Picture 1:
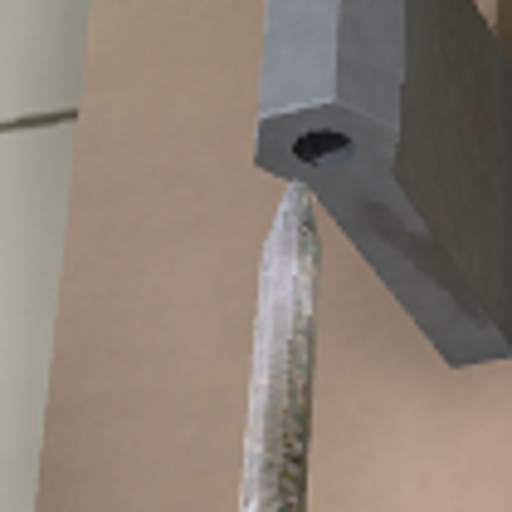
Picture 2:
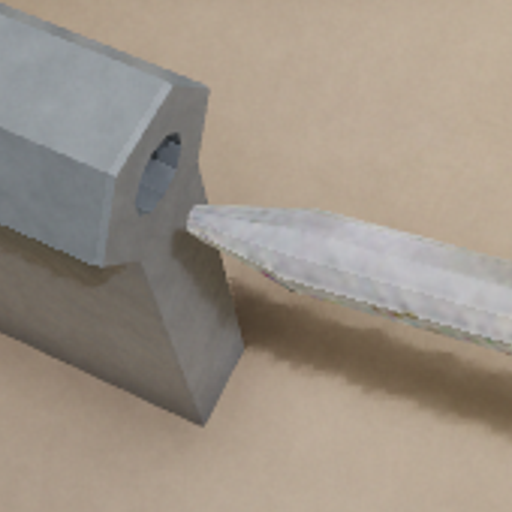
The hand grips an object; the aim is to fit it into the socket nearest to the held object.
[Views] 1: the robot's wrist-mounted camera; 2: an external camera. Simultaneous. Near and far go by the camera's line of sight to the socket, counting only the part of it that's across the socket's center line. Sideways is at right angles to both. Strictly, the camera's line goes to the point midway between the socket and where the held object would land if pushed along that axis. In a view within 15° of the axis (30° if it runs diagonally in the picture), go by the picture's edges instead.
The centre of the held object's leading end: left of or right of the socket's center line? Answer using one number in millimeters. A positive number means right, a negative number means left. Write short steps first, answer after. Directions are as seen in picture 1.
Leading end at [296, 187], socket at [325, 149]
Gap along the axis ≈ 4.4 mm
Pushed straight in, it lands at [299, 148]
Its miss has a component of 26.2 px left
Scale that way ≈ 10.52 px/mm
Offset = 26.2 / 10.52 = 2.5 mm
=> -2.5
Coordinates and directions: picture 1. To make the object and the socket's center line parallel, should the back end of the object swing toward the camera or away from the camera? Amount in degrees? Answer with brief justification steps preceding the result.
If it were straight, the object would be seen about 55° from end-on
It's seen about 46° from end-on
Its back end leans 55 - 46 = 9° toward the camera, so its leading end points away from the camera
=> away, 9 deg
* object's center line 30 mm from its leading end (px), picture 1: [278, 439]
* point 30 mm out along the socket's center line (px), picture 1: [309, 426]
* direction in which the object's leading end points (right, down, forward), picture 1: [0.06, -0.77, 0.64]
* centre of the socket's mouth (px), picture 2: [158, 174]
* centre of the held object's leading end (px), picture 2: [194, 218]
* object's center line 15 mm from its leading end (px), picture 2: [390, 273]
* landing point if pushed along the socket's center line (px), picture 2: [140, 195]
